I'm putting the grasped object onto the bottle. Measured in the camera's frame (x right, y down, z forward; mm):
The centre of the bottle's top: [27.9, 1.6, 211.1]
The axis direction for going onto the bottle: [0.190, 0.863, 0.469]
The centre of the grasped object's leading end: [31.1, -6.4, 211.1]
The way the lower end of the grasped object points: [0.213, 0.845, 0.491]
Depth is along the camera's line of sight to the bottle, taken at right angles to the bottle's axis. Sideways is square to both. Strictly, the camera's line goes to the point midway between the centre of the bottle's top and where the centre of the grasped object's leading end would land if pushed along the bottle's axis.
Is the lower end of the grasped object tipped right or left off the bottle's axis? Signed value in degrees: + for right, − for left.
+1
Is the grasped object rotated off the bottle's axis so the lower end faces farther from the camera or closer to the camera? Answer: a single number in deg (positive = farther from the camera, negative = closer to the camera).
+2
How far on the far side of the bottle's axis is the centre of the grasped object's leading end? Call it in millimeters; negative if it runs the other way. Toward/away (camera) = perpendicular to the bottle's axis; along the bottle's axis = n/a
+4
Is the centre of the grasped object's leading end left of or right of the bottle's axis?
right
